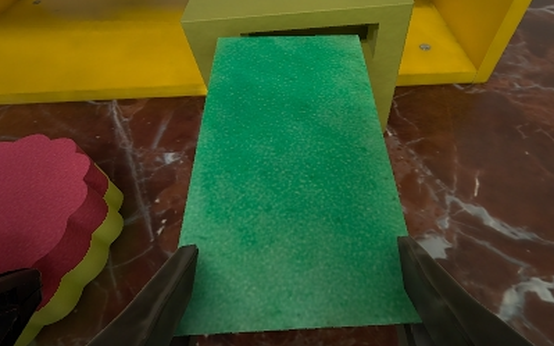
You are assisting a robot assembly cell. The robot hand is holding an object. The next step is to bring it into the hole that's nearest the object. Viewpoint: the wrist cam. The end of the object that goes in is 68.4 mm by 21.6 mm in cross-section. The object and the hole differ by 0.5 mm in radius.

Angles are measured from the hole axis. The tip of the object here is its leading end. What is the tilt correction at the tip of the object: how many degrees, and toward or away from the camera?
5.8° away from the camera
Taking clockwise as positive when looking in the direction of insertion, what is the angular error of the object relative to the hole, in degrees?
4.4°
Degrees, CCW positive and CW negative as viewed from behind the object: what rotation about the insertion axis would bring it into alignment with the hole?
4.4°
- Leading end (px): (289, 52)
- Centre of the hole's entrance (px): (310, 46)
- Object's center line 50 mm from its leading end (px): (292, 133)
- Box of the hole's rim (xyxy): [240, 22, 379, 68]
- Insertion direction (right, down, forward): [-0.03, -0.73, 0.68]
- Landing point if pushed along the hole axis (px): (289, 48)
